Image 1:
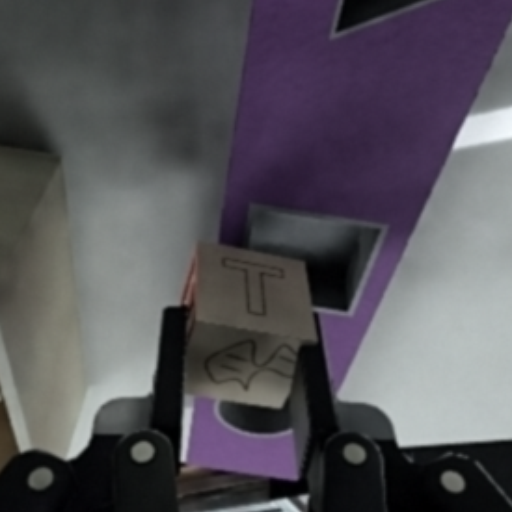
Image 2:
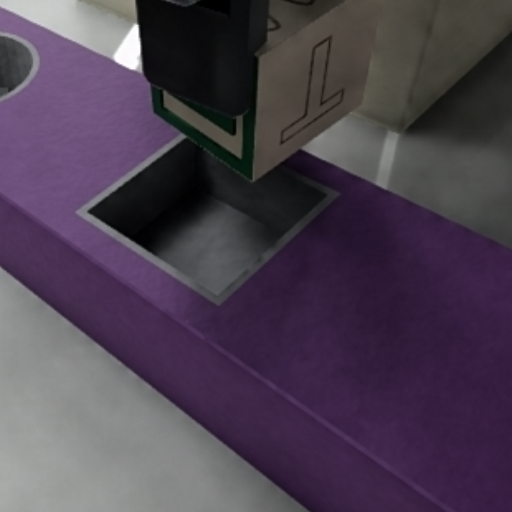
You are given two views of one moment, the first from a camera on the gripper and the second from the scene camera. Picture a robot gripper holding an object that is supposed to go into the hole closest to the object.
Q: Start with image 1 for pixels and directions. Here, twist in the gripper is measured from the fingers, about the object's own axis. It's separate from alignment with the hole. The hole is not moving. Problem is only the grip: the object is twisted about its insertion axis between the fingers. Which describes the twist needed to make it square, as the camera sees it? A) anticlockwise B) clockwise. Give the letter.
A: A

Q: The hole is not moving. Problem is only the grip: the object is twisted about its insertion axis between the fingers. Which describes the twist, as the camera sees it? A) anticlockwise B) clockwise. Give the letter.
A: B

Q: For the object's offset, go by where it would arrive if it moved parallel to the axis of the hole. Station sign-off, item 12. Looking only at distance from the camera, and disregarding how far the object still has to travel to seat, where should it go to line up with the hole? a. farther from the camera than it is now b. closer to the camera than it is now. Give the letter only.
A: b

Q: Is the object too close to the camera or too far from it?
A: Too far

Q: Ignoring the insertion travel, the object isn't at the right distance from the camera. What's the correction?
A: Bring it closer to the camera.

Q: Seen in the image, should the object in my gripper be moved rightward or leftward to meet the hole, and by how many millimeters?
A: Rightward, 19 mm

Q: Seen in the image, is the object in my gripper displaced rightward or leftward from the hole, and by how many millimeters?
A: Leftward, 19 mm

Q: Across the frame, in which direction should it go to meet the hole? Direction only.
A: right

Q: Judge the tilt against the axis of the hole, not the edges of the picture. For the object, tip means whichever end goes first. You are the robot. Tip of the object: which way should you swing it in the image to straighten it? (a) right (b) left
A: a

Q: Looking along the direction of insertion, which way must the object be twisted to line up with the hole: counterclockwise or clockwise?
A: counterclockwise

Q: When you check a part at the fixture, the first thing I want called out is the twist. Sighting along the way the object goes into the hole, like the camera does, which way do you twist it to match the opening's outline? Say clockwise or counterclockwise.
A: counterclockwise
